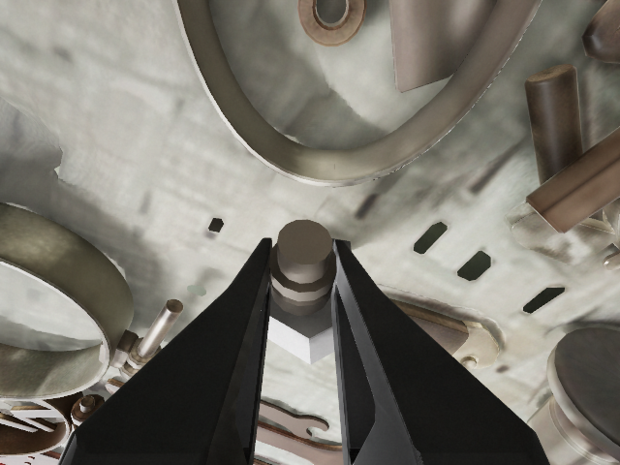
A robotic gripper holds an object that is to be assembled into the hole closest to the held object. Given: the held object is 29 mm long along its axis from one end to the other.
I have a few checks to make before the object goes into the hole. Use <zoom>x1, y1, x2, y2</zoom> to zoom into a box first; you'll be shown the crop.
<zoom>200, 180, 380, 360</zoom>
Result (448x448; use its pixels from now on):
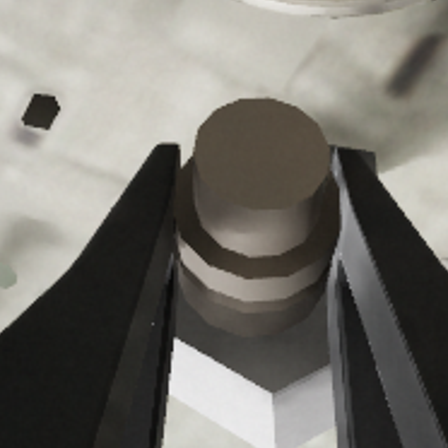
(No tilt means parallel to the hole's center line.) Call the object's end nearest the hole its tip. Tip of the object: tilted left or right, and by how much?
Left by 5°
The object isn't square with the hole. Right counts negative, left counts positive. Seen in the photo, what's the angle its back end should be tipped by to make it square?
5°
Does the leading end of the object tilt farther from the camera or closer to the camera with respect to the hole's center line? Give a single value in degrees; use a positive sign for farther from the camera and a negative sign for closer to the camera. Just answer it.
6
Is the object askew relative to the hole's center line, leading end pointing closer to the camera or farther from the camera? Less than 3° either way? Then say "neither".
farther
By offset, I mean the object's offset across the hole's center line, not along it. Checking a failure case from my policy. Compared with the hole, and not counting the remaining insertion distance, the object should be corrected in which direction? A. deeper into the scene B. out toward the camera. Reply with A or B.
A
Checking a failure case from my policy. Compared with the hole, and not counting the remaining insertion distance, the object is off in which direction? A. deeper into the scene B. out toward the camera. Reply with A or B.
B
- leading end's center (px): [252, 265]
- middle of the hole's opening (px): [276, 265]
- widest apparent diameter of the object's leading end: 151 px
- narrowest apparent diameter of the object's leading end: 135 px
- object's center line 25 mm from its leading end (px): [262, 169]
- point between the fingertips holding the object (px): [255, 177]
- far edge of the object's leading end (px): [249, 199]
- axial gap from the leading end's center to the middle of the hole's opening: 4.0 mm
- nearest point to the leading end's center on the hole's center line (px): [275, 250]
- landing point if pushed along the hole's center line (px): [253, 279]
